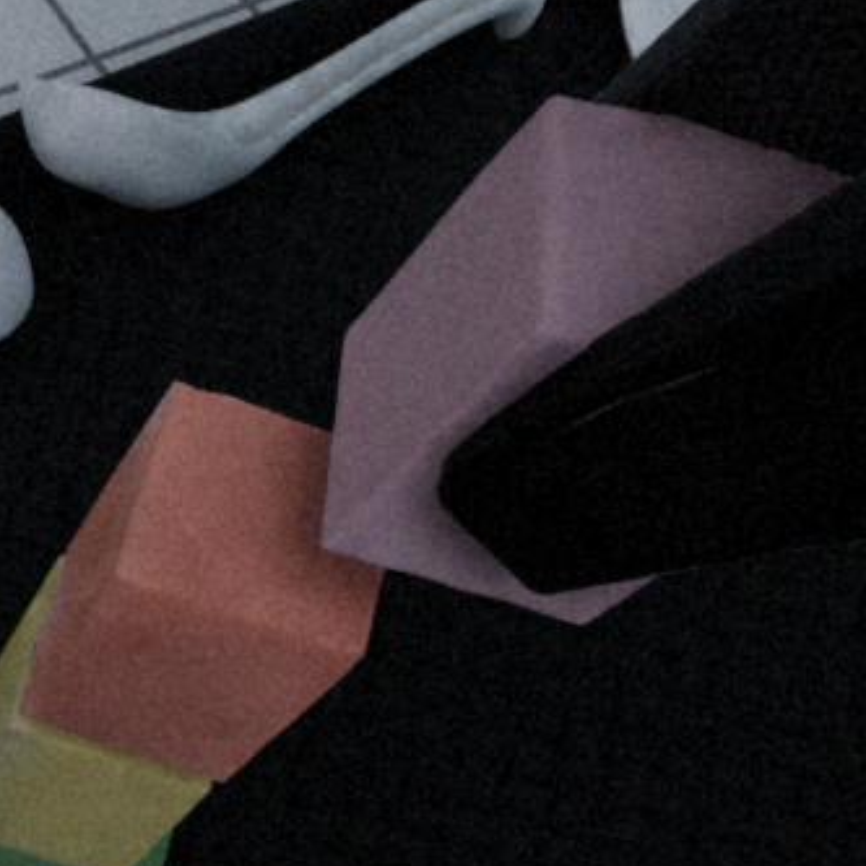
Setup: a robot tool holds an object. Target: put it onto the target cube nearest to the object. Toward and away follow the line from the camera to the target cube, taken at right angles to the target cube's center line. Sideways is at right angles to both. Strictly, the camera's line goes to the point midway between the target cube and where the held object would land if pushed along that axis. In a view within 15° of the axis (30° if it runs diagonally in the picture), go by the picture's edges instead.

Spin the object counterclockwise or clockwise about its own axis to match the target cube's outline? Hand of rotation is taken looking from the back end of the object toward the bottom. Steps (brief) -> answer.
Across its bottom, its midline runs from (330, 437) to (589, 515)
Matched to the target cube, that would run from (331, 428) to (588, 525)
So it's rolled about 5° counterclockwise
Answer: clockwise
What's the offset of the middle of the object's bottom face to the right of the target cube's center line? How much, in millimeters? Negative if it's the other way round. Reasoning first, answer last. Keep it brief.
Bottom at (459, 476), target cube at (267, 510)
Gap along the axis ≈ 14.9 mm
Pushed straight on, it lands at (384, 553)
Its miss has a component of 117.3 px right
Scale that way ≈ 7.54 px/mm
Offset = 117.3 / 7.54 = 15.6 mm
Answer: 15.6
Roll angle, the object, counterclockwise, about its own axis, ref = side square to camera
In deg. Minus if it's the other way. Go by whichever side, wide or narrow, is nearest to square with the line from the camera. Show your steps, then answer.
Across its bottom, its midline runs from (330, 437) to (589, 515)
Square to the camera, that would run from (357, 386) to (565, 569)
So it's rolled about 32° counterclockwise
Answer: 32
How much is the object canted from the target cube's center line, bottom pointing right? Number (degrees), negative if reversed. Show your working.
Bottom at (459, 476)
30 mm back along its center line: (677, 277)
If it were straight, that would be at (657, 274)
The difference has a component of 16.9 px right
At about 10.08 px/mm, that's 16.9 / 10.08 = 1.7 mm
Its back end leans asin(1.7 / 30) = 3° that way, so its bottom points left
Answer: -3
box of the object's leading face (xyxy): [316, 331, 595, 629]
